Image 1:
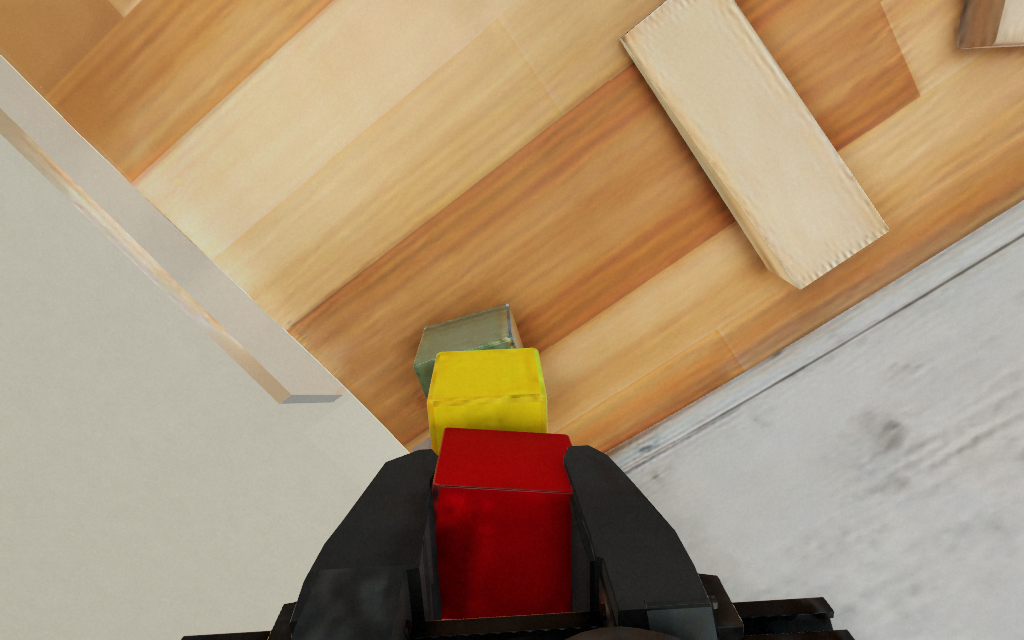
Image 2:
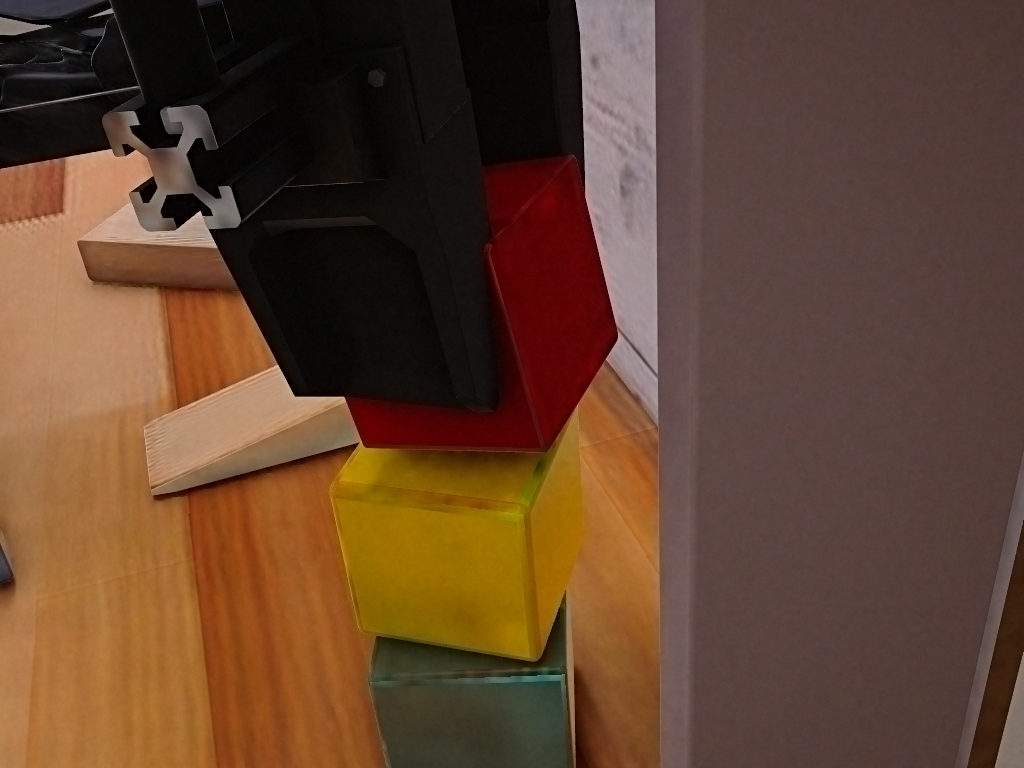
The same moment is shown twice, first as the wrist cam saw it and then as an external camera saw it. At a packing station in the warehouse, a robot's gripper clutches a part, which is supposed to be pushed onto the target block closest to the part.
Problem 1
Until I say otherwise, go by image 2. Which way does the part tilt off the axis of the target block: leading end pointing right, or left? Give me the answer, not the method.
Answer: right
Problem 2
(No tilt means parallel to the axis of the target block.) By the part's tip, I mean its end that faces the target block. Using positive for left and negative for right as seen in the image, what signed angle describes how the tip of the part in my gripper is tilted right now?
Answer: -10°
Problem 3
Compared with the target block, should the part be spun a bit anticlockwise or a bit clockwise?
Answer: anticlockwise
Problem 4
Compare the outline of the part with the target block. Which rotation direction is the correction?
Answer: Counterclockwise
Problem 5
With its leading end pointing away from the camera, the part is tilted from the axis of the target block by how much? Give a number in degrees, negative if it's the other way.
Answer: -4
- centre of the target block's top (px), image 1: (489, 450)
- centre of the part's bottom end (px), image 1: (502, 485)
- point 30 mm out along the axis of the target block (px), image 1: (489, 539)
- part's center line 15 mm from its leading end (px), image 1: (503, 518)
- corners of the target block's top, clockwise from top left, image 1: (425, 401), (547, 396), (549, 495), (435, 501)
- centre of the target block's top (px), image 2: (457, 437)
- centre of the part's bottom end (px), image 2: (496, 393)
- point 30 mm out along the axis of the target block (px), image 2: (433, 248)
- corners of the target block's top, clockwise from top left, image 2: (401, 375), (579, 392), (526, 513), (324, 486)
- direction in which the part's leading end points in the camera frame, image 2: [0.26, 0.84, 0.47]
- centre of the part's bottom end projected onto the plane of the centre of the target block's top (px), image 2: (499, 430)
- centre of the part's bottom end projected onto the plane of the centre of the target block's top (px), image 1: (502, 468)
